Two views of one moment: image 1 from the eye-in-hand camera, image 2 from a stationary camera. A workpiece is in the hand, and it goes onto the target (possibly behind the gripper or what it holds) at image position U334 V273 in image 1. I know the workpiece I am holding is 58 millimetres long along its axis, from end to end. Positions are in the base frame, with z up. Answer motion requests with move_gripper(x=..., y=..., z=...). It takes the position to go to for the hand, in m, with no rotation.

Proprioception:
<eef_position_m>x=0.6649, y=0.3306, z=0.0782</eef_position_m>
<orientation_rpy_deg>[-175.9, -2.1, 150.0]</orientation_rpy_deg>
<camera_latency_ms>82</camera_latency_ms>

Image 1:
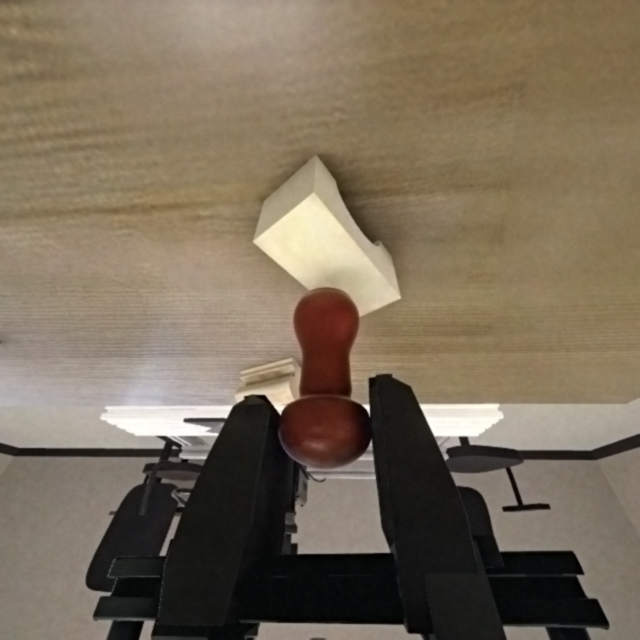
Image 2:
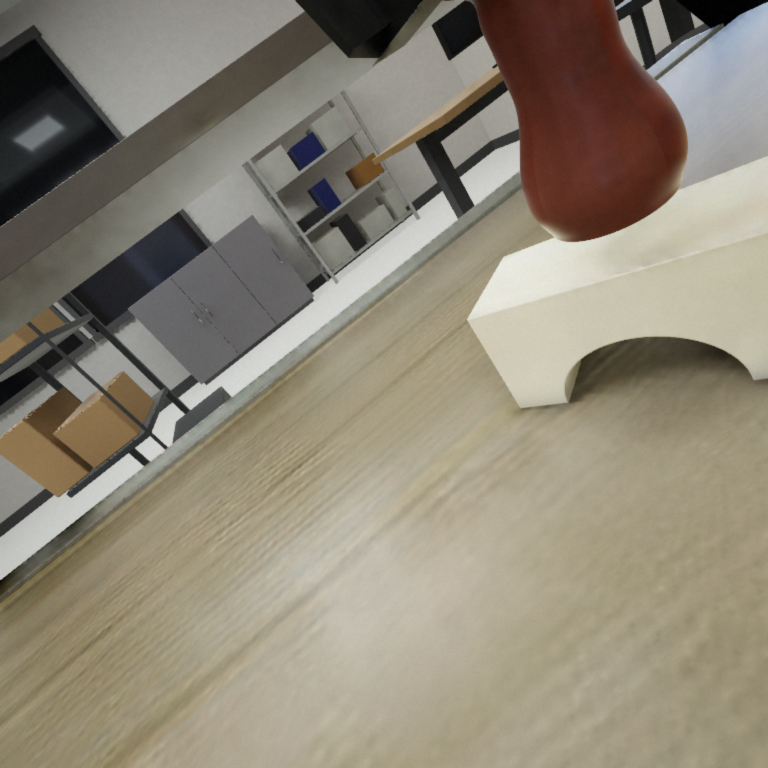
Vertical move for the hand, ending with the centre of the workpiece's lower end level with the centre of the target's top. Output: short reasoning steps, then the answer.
Now at x=0.6649, y=0.3306, z=0.0782
Move by x=0.0000, y=0.0000, z=-0.0096
x: 0.6649 + 0.0000 = 0.6649
y: 0.3306 + 0.0000 = 0.3306
z: 0.0782 - 0.0096 = 0.0686
=> move_gripper(x=0.6649, y=0.3306, z=0.0686)
